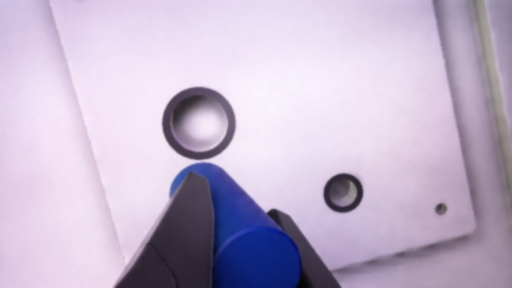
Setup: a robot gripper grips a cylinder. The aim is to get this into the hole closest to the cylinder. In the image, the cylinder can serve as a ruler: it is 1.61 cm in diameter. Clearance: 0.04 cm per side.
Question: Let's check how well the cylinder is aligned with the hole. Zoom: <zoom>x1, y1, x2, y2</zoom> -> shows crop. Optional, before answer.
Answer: <zoom>50, 8, 330, 288</zoom>
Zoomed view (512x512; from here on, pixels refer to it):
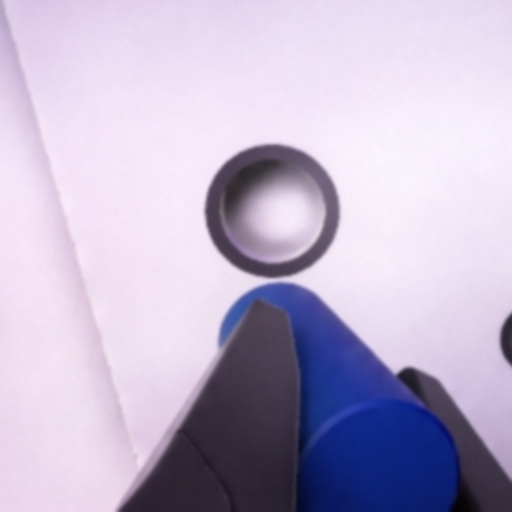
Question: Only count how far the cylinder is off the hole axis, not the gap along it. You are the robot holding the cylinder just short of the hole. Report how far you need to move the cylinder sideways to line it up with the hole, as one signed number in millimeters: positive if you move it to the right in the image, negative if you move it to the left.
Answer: -1.3 mm
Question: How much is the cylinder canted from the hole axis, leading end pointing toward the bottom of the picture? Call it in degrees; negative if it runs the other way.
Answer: -4
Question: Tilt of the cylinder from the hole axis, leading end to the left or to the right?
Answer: left
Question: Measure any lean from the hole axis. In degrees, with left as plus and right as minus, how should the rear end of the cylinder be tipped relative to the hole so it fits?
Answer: +12°
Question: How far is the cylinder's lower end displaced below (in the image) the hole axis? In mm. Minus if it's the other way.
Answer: 14.1
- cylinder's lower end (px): (277, 339)
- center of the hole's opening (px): (272, 211)
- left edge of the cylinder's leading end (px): (217, 344)
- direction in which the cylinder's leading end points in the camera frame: [-0.28, -0.19, 0.94]
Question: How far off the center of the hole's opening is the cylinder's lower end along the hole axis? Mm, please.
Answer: Hard to tell from nearly end-on: probably 25 to 43 mm. A side view would settle it.
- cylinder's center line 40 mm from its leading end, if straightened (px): (268, 429)
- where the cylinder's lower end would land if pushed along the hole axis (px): (281, 296)
